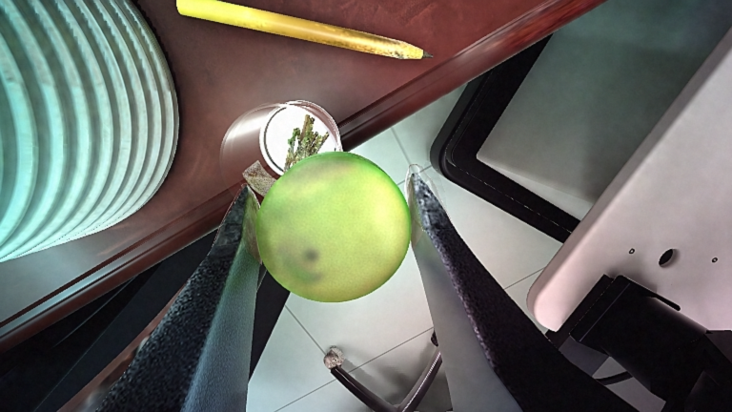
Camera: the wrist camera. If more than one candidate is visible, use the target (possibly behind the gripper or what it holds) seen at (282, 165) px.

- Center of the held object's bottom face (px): (336, 218)
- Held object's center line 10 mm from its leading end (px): (336, 227)
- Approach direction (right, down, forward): [-0.12, -0.33, 0.94]
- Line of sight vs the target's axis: 14°
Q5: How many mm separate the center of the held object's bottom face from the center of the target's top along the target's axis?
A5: Hard to tell when looking along the axis: about 1 to 14 mm. A look from the side would settle it.
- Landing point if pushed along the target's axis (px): (335, 209)
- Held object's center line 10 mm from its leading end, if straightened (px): (336, 229)
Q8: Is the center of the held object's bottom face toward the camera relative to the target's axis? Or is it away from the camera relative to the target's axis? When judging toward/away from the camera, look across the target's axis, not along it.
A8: Away
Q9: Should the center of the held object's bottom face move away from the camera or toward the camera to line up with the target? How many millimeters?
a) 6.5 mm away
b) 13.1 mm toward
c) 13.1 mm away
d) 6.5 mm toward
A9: b
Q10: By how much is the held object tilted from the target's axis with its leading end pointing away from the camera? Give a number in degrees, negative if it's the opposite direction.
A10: 4
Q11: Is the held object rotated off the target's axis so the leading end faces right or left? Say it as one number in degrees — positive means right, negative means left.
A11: 1
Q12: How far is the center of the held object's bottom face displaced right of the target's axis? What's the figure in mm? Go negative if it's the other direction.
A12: 23.2
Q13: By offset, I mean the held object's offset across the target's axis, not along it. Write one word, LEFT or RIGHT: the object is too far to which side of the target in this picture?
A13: RIGHT
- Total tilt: 4°
